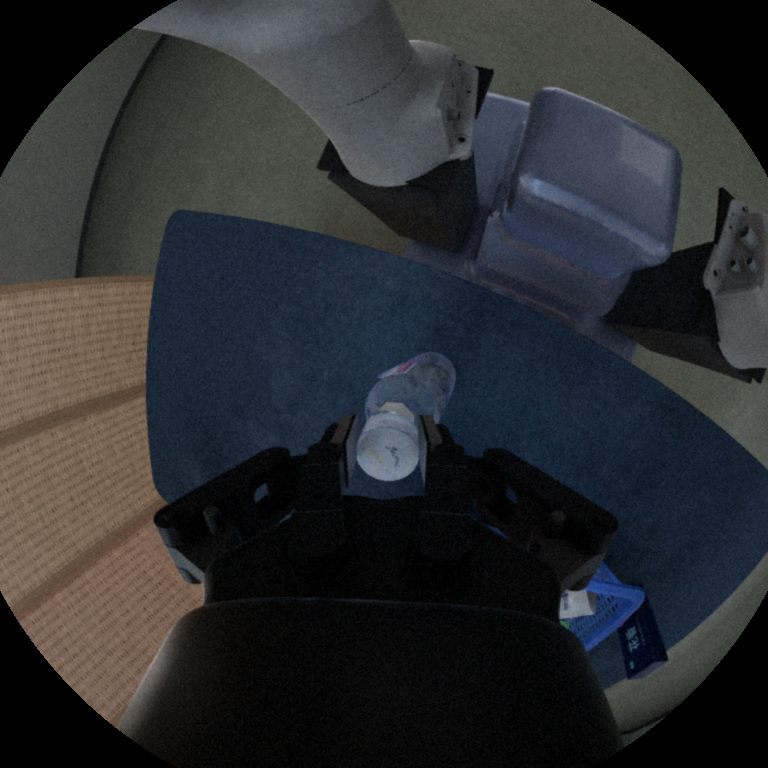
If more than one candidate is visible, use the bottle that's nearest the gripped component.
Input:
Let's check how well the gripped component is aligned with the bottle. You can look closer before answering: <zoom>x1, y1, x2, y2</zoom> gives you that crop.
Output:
<zoom>330, 370, 440, 480</zoom>
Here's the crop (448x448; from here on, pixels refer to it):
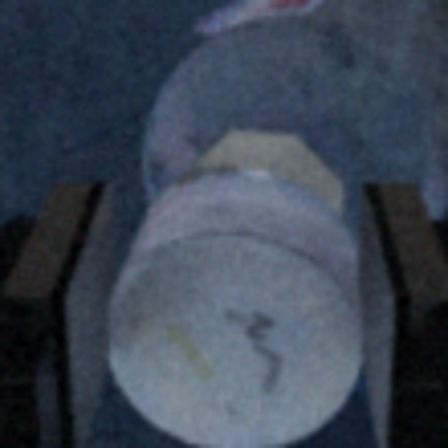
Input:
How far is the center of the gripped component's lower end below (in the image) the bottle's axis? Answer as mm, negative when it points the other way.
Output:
0.7
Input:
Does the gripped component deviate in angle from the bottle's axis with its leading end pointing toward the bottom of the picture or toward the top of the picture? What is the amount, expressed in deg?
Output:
3° up
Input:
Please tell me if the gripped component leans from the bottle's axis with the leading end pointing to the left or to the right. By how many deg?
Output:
12° left
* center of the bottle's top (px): (229, 251)
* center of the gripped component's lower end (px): (246, 273)
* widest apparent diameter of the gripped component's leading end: 231 px
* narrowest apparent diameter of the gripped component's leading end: 203 px
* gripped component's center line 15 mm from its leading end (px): (236, 325)
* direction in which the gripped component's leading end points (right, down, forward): [0.11, -0.29, 0.95]
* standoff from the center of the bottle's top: 5.5 mm
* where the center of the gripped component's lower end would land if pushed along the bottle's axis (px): (258, 259)
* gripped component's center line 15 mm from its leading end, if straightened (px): (213, 317)
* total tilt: 12°
